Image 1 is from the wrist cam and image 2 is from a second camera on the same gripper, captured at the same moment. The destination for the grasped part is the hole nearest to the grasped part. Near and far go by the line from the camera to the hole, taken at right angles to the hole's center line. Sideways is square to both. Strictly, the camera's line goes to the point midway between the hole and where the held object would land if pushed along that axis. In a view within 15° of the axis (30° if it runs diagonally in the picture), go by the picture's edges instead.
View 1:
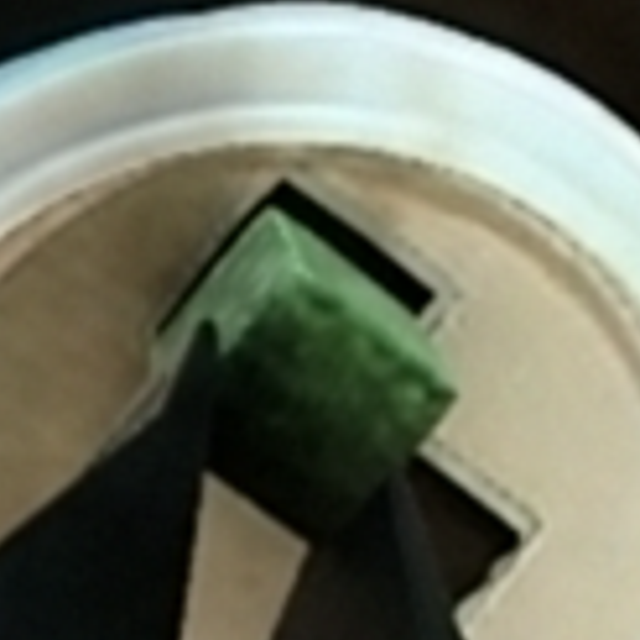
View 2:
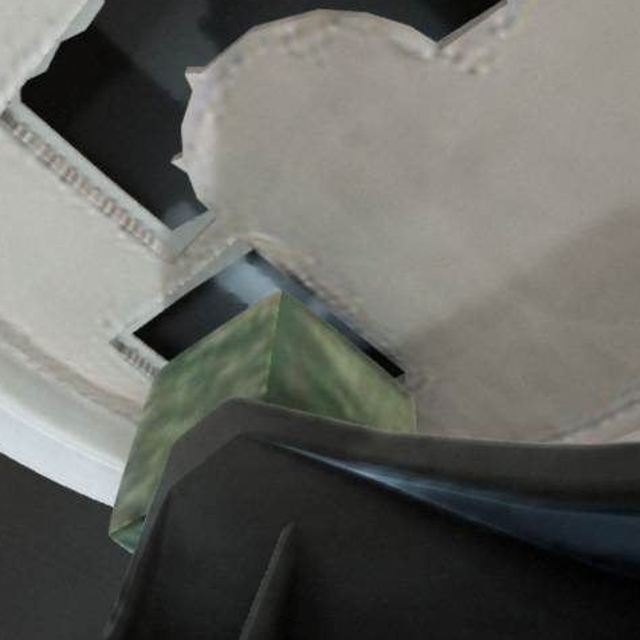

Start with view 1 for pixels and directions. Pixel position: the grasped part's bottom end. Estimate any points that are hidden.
x=282, y=331
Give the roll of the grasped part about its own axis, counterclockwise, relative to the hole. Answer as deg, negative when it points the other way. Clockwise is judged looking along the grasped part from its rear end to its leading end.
-2
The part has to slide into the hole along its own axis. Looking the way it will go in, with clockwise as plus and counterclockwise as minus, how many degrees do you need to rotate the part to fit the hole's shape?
-2°
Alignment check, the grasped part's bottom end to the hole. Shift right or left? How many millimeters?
right, 5.0 mm
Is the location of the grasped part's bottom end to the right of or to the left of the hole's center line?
left
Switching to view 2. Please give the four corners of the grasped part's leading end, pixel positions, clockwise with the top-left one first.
x=151, y=369, x=282, y=281, x=418, y=393, x=282, y=462
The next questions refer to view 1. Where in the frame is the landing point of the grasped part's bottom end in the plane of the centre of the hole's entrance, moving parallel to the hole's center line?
x=278, y=321
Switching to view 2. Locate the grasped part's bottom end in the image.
x=282, y=381
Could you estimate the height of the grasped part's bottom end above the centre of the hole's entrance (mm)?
4.1 mm
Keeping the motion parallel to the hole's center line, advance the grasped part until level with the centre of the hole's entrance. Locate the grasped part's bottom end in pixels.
x=286, y=361
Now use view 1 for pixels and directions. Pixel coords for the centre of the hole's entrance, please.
x=309, y=312
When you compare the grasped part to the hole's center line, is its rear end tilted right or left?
left
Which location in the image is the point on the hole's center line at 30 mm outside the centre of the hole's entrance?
x=351, y=395
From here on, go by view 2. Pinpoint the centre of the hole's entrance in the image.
x=255, y=361
